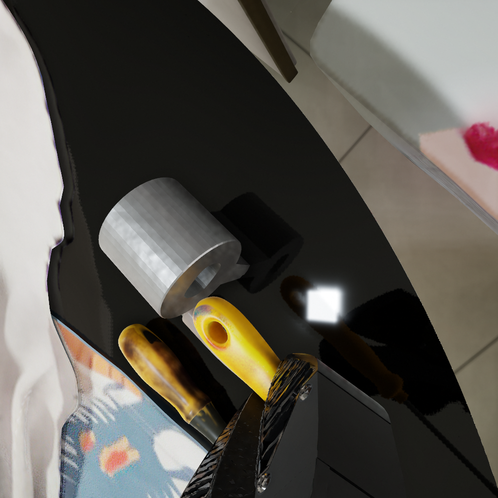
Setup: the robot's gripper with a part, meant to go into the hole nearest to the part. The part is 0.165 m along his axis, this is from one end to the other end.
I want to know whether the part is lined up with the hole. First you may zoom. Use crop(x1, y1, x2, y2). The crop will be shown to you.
crop(160, 250, 320, 410)
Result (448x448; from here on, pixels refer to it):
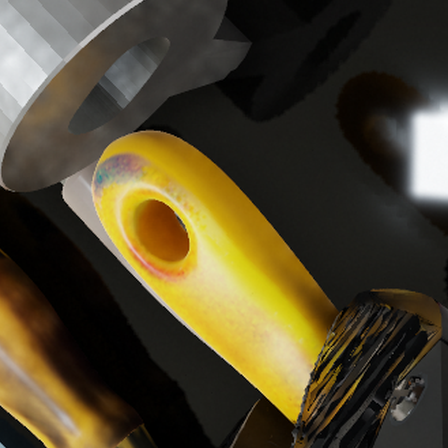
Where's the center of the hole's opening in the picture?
(119, 86)
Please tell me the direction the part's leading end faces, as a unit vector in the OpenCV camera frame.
[-0.68, -0.68, 0.29]
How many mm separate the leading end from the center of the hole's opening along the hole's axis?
6.8 mm
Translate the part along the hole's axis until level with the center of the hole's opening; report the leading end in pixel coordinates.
(81, 113)
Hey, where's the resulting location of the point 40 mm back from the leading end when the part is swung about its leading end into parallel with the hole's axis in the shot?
(293, 341)
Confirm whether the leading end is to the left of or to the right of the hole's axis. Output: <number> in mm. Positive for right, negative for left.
-7.2
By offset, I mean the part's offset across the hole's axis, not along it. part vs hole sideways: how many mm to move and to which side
7.2 mm, right
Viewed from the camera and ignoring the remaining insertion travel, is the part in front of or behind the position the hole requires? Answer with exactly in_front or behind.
in_front
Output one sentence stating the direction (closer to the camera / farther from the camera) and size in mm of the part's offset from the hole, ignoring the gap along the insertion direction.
The part is 3.0 mm closer to the camera.
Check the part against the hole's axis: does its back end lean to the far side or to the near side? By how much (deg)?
far side, 1°
